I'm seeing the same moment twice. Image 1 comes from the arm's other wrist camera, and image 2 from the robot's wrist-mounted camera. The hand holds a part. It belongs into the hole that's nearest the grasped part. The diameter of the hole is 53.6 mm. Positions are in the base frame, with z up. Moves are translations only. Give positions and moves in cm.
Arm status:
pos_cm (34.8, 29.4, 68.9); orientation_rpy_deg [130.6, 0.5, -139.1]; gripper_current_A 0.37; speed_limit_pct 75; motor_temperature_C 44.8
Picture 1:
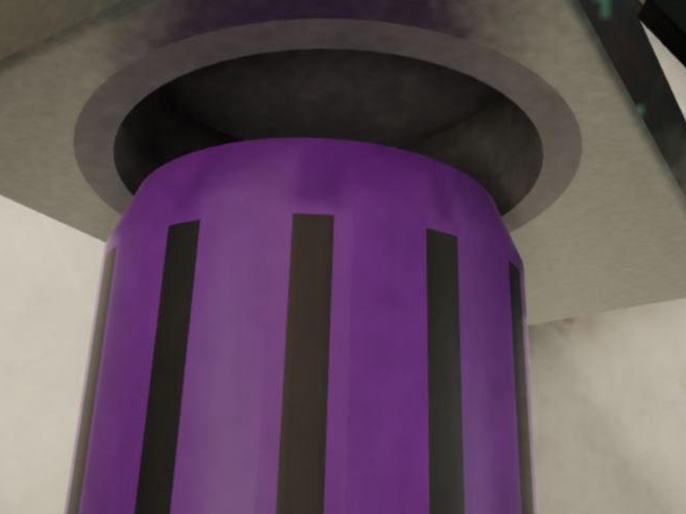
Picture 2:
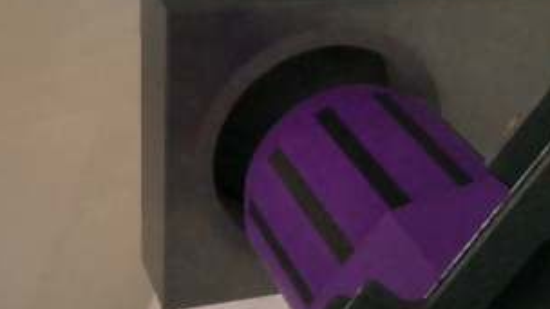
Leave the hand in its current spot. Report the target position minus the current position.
(0.0, 0.0, 0.0)
